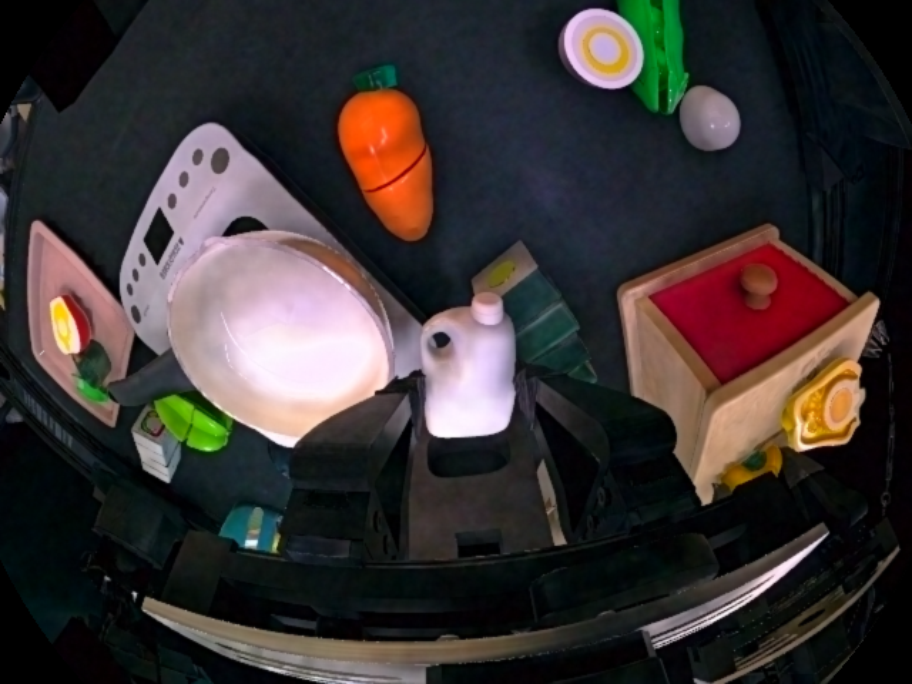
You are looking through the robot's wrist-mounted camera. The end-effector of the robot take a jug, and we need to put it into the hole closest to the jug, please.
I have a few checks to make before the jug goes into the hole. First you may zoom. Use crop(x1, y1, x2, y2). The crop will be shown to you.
crop(370, 250, 650, 530)
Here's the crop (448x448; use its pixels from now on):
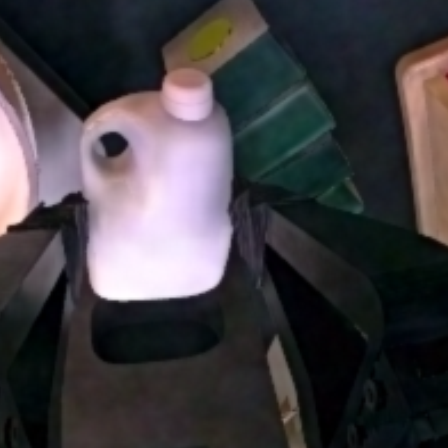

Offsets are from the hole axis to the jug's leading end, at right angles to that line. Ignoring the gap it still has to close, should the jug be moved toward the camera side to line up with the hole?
Yes

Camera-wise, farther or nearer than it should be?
Farther

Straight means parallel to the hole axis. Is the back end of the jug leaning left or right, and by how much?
Right, 4°

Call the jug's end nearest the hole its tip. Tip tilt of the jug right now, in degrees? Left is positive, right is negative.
+4°
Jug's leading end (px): (155, 266)
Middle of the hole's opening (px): (157, 323)
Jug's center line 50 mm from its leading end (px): (160, 140)
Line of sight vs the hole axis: 35°
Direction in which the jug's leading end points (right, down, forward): [0.00, 0.79, 0.61]
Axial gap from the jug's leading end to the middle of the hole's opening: 23.6 mm
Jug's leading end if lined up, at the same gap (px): (154, 281)
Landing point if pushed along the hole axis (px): (158, 309)
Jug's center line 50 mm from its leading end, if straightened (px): (147, 140)
